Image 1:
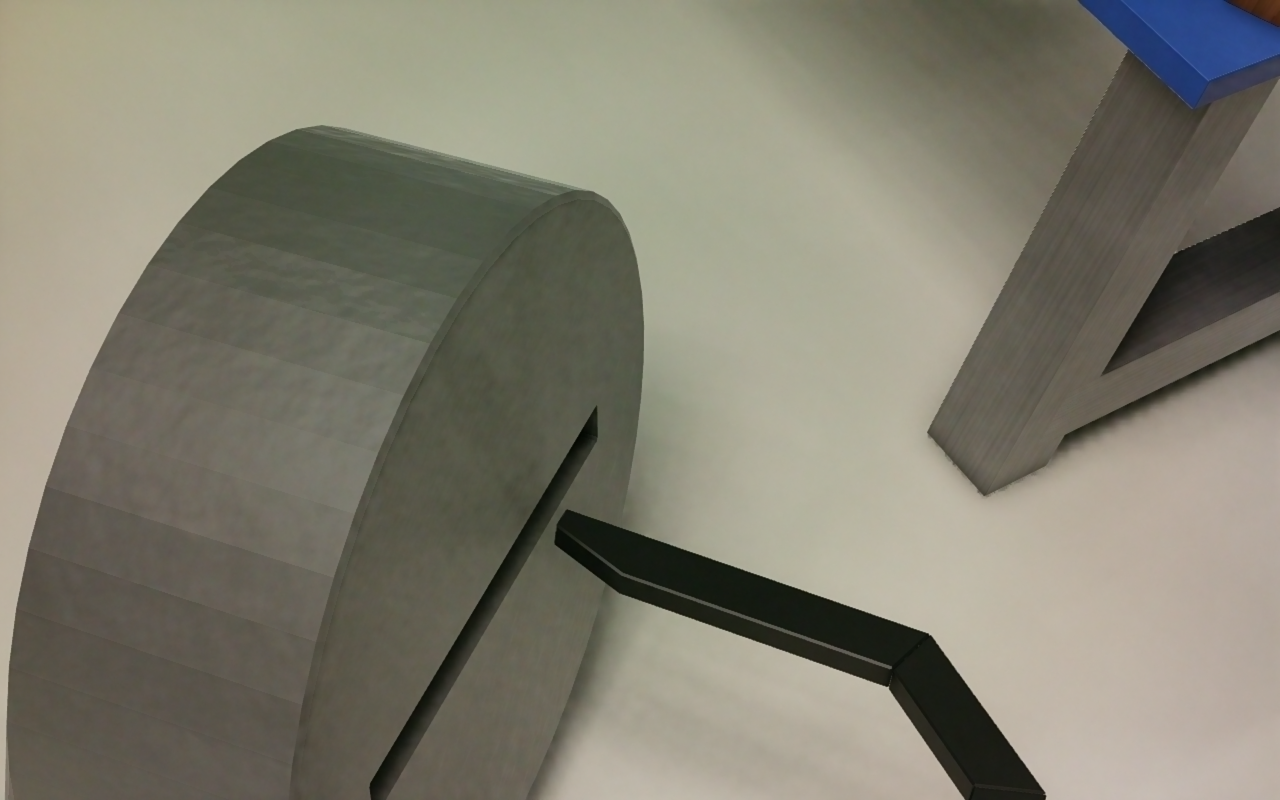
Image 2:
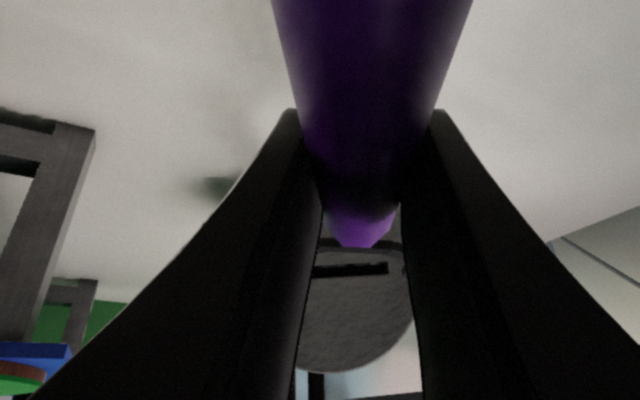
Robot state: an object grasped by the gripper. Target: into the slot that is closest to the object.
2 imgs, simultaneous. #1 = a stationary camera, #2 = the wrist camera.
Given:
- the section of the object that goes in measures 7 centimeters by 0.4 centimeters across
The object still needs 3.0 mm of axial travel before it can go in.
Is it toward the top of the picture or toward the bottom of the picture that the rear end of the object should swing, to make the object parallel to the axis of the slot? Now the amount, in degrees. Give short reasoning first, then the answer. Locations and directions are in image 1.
Leading end at [462, 679]
30 mm back along its center line: [677, 758]
If it were straight, that would be at [677, 749]
The difference has a component of 8.6 px toward the bottom of the picture
At about 7.98 px/mm, that's 8.6 / 7.98 = 1.1 mm
Its rear end leans asin(1.1 / 30) = 2° that way, so its leading end points toward the top of the picture
Final answer: up, 2°

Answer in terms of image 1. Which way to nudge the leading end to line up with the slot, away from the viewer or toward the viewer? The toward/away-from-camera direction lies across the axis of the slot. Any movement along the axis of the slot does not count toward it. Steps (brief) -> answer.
Leading end at [462, 679], slot at [494, 596]
Gap along the axis ≈ 3.0 mm
Pushed straight in, it lands at [441, 672]
Its miss has a component of 26.3 px toward the viewer
Scale that way ≈ 2.3 px/mm
Offset = 26.3 / 2.3 = 11.4 mm
Final answer: away

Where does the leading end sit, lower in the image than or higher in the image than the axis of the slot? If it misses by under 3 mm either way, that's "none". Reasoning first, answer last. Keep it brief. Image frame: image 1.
Leading end at [462, 679], slot at [494, 596]
Gap along the axis ≈ 3.0 mm
Pushed straight in, it lands at [441, 672]
Its miss has a component of 88.8 px toward the bottom of the picture
Scale that way ≈ 7.56 px/mm
Offset = 88.8 / 7.56 = 11.7 mm
Final answer: lower

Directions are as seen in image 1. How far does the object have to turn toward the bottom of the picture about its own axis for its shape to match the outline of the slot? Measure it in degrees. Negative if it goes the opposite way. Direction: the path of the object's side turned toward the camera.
6

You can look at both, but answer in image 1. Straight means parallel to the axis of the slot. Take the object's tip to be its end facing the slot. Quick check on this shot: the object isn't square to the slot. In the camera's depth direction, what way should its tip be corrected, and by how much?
Away from the camera, 3°

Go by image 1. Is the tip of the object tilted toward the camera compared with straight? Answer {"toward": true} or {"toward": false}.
{"toward": true}
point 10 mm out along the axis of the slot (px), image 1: [561, 617]
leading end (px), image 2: [354, 273]
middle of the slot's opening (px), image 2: [326, 271]
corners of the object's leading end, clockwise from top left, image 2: [296, 266], [414, 272], [414, 279], [295, 273]
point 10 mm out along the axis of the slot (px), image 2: [325, 269]
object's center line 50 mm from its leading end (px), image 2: [355, 256]
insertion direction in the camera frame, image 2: [0.07, 0.28, 0.96]
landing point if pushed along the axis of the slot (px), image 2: [354, 273]
